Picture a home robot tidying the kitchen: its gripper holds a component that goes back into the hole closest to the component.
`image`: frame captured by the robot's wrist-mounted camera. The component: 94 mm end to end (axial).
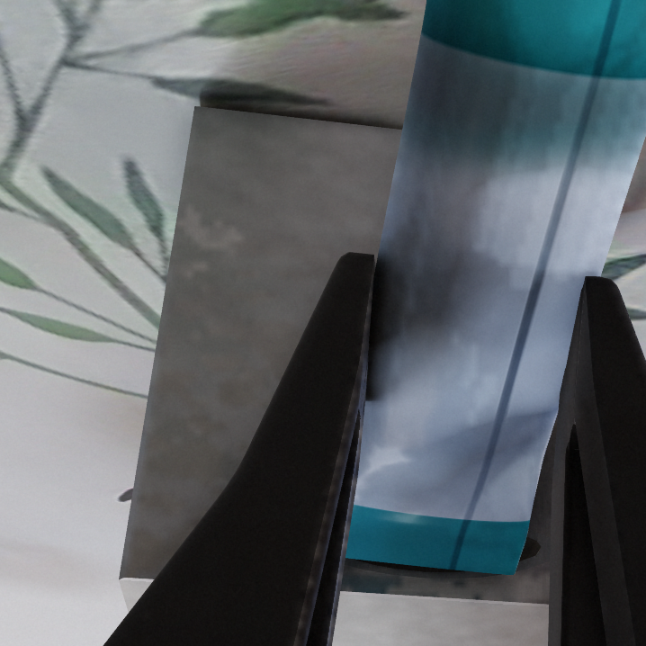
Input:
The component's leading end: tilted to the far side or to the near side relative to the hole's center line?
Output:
near side
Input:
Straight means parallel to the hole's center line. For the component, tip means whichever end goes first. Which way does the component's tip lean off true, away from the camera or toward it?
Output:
Toward
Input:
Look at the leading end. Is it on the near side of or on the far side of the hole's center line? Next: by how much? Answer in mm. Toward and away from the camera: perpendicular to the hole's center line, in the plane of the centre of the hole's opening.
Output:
4.1 mm to the near side
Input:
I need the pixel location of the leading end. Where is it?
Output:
(417, 563)
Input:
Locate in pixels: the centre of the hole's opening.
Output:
(426, 541)
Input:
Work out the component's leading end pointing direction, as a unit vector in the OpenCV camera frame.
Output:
[-0.20, 0.74, 0.64]
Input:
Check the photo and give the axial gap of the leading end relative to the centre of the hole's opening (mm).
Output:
1.9
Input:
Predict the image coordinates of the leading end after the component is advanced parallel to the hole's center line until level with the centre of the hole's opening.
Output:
(415, 568)
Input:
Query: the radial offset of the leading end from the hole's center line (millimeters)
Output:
4.1
